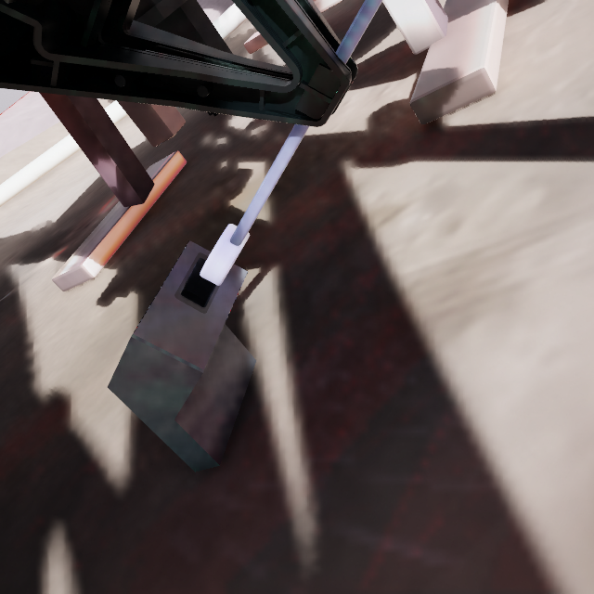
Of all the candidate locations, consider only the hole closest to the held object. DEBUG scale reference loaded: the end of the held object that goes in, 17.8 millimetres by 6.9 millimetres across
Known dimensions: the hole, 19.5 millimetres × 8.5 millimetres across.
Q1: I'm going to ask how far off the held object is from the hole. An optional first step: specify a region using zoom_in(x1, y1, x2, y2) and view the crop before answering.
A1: zoom_in(50, 80, 370, 400)
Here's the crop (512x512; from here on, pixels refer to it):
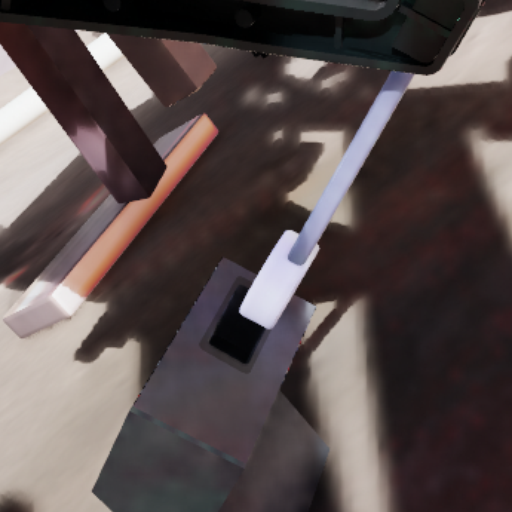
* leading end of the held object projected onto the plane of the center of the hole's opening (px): [252, 327]

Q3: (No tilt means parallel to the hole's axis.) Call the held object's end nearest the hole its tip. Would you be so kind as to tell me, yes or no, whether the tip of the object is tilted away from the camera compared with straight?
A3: No

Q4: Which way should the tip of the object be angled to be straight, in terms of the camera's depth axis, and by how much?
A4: Away from the camera, 7°
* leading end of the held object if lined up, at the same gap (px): [249, 310]
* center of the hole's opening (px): [243, 322]
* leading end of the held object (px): [259, 315]

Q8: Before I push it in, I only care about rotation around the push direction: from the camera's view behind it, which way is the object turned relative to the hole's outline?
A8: Clockwise

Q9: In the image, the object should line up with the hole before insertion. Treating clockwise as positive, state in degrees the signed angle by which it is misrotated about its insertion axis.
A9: +3°

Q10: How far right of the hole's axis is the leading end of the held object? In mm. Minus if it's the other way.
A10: 1.9

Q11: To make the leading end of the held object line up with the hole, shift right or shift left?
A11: left
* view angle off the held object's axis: 56 degrees
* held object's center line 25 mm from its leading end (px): [318, 211]
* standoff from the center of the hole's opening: 3.4 mm
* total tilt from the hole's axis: 7 degrees
